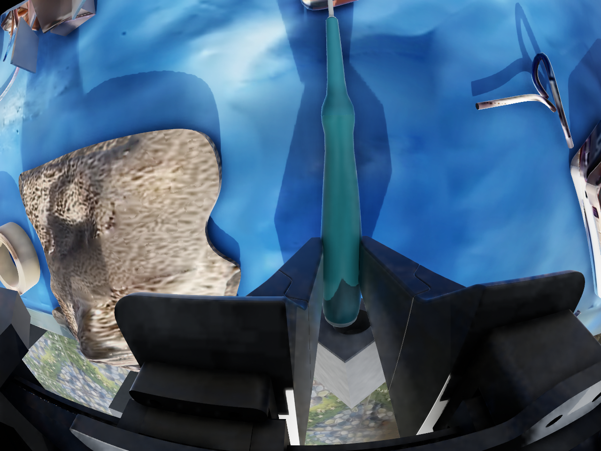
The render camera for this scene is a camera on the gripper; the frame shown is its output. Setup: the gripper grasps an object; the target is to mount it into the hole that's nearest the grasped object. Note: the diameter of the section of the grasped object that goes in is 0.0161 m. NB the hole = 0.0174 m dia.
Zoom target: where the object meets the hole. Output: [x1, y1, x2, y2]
[260, 170, 450, 360]
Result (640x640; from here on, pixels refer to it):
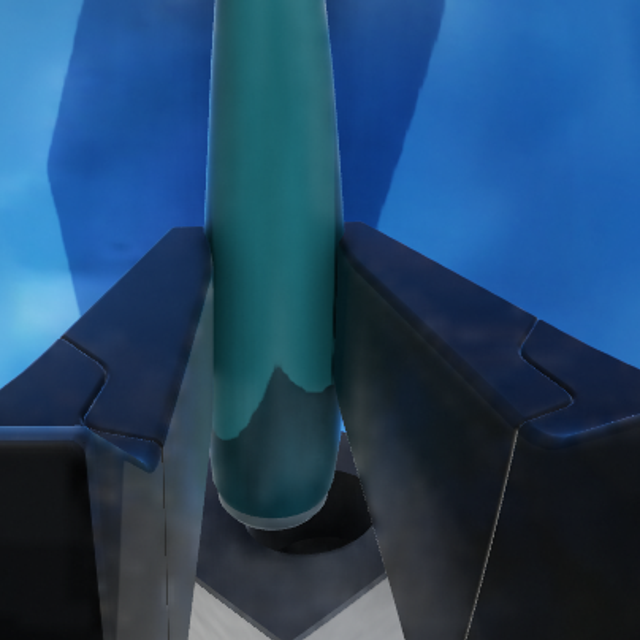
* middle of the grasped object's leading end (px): [272, 504]
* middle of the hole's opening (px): [311, 509]
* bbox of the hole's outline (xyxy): [244, 469, 378, 554]
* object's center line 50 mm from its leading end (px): [273, 119]
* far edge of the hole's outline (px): [305, 470]
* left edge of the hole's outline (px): [244, 519]
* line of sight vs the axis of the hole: 51 degrees
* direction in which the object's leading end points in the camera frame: [0.06, 0.94, 0.34]
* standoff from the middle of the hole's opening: 2.9 mm
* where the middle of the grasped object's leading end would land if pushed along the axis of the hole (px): [275, 521]
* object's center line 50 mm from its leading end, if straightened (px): [213, 123]

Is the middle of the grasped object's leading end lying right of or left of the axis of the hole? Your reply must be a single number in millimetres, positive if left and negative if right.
4.8

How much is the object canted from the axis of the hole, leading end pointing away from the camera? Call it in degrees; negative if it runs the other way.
1

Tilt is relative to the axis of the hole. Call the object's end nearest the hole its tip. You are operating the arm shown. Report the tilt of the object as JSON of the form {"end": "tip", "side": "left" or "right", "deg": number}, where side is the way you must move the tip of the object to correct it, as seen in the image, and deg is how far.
{"end": "tip", "side": "right", "deg": 7}

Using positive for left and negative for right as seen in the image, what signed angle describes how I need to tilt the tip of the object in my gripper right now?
-7°

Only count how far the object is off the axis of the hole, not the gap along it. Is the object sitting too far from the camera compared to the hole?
No

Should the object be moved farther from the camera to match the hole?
Yes
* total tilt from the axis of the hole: 7 degrees
